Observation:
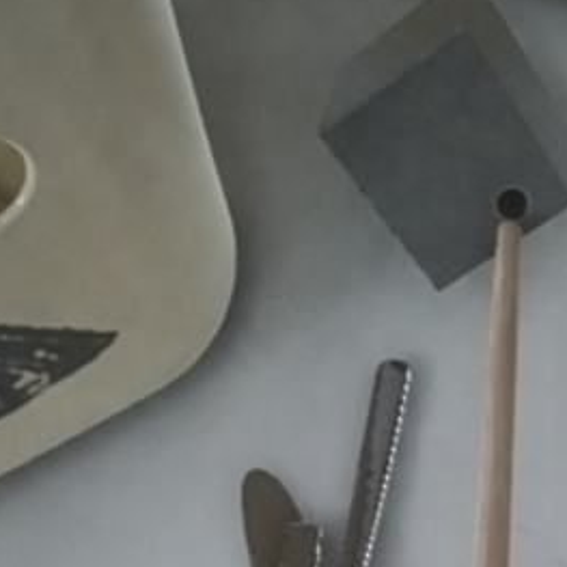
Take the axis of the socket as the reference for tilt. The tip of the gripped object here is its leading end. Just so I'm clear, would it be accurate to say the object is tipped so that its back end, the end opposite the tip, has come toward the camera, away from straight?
No

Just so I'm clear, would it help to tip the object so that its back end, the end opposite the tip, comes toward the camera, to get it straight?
Yes

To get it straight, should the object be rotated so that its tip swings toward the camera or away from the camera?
Away from the camera

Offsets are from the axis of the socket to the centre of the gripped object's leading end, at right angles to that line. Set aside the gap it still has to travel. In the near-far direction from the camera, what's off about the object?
It's too far from the camera.

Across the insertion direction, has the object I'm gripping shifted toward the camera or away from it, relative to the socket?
It has shifted away from the camera.

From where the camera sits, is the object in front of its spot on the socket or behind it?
behind
